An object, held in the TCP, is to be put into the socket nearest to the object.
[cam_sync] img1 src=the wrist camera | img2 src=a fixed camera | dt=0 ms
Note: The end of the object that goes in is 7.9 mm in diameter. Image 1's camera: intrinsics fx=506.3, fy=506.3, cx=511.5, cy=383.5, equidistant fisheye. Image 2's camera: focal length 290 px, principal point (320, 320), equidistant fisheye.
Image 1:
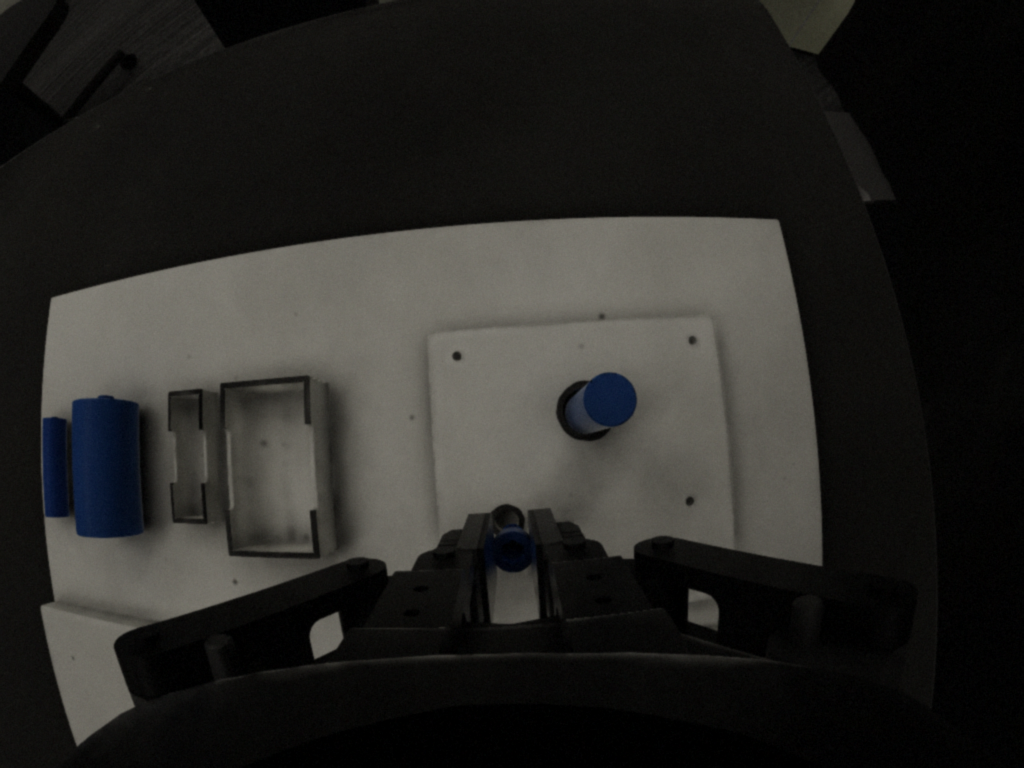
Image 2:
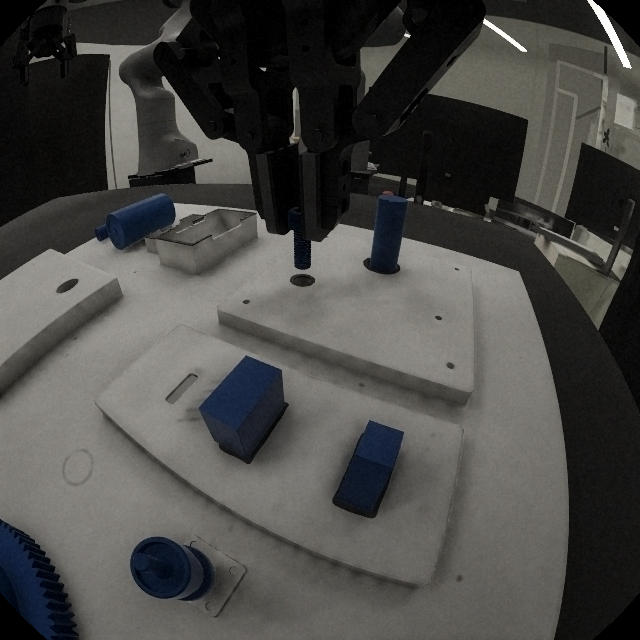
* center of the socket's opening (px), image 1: (506, 521)
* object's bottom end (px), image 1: (512, 535)
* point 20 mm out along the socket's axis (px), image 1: (506, 529)
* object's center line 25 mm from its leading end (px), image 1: (512, 550)
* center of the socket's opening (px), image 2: (302, 279)
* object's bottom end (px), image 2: (302, 266)
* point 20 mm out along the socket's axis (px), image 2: (302, 243)
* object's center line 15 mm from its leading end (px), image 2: (302, 237)
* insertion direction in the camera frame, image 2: [-0.04, 0.79, 0.61]
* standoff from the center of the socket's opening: 9.8 mm
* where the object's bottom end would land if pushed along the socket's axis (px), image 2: (302, 283)
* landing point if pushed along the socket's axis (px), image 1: (512, 530)

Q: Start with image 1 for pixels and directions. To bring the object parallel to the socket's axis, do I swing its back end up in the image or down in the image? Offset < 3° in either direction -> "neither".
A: neither

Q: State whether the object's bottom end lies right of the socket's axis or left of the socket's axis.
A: right

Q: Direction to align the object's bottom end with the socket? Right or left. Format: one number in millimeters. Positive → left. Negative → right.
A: +2.0

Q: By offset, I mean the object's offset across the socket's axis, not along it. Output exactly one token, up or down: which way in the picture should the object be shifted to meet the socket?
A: up

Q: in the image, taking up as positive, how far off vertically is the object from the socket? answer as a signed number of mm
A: -3.4 mm
